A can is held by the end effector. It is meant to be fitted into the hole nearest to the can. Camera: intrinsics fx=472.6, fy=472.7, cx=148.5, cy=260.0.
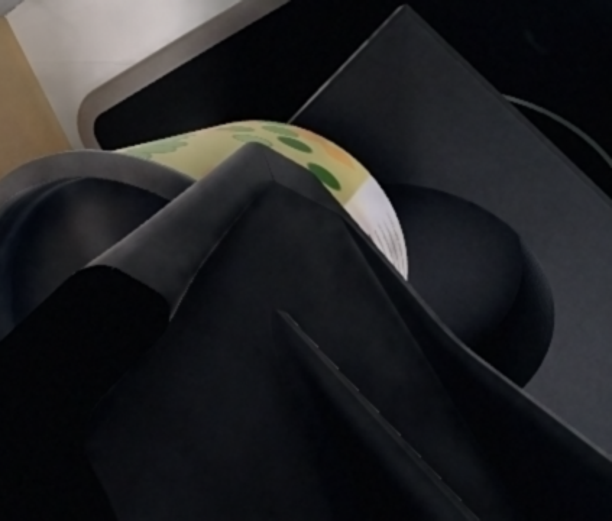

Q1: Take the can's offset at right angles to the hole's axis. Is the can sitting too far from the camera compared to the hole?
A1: No
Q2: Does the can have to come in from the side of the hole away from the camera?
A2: No
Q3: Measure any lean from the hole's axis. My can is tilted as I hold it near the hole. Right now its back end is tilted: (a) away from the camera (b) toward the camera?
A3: b
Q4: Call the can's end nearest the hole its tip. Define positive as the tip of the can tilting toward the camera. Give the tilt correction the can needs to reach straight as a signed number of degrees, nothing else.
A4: 4
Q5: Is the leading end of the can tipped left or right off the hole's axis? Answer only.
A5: right
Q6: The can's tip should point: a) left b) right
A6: a
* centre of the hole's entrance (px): (372, 321)
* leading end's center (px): (251, 263)
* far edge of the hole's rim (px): (340, 423)
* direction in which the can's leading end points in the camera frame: [0.53, -0.32, 0.79]
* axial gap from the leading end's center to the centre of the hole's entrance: 8 mm
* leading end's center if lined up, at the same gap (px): (372, 339)
